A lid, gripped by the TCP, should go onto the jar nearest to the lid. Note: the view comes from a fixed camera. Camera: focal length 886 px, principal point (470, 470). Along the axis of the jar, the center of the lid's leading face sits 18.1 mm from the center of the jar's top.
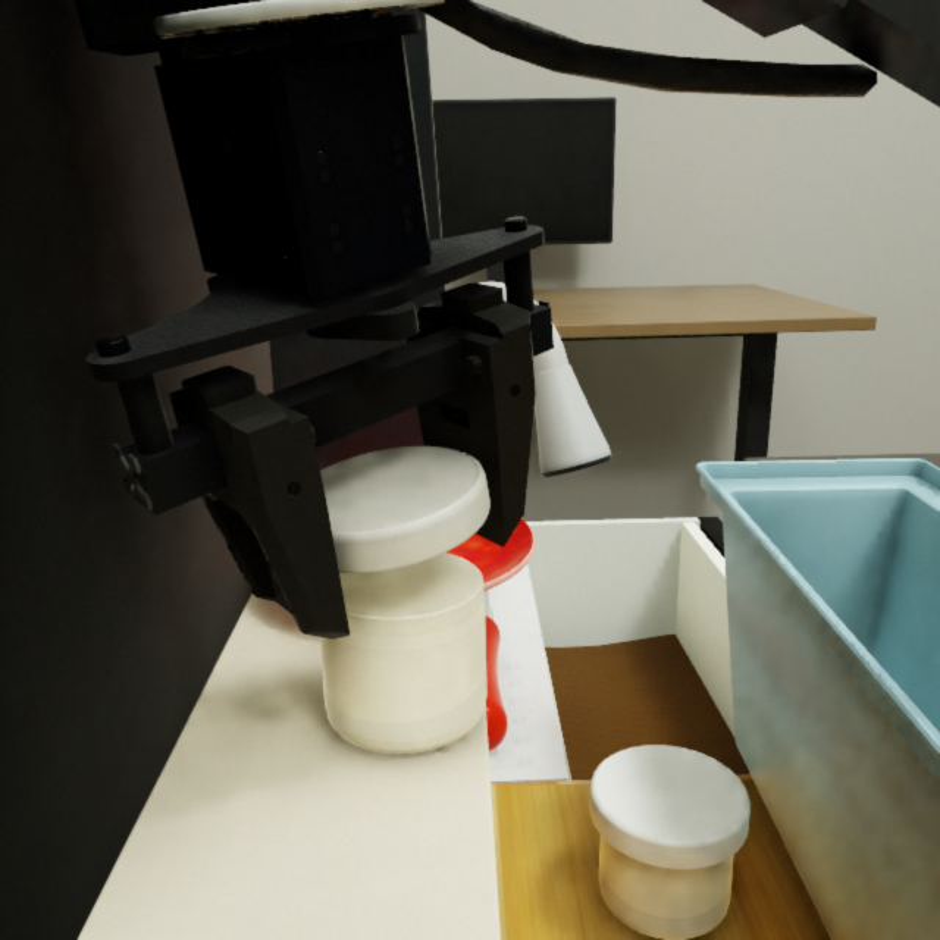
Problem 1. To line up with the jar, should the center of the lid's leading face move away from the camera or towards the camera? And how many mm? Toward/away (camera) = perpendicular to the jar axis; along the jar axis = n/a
7.9 mm away

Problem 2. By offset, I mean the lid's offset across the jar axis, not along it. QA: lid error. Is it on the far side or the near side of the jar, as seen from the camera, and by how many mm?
Near side, 7.9 mm

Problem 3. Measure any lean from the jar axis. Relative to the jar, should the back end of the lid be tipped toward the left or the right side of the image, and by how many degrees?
Toward the right side, 8 degrees

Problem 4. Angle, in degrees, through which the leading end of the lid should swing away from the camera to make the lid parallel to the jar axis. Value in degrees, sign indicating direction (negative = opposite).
-6

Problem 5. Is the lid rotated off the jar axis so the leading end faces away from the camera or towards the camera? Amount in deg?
6° away

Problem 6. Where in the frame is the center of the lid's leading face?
(390, 520)

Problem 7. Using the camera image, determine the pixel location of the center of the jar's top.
(400, 579)

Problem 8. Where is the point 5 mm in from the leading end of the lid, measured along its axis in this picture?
(386, 500)

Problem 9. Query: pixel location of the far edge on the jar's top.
(399, 548)

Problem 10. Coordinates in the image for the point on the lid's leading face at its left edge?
(291, 539)

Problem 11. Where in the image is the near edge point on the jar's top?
(403, 617)

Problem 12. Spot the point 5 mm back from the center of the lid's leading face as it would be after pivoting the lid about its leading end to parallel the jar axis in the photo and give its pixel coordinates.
(389, 499)

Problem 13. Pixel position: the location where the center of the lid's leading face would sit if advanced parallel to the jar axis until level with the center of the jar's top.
(394, 594)
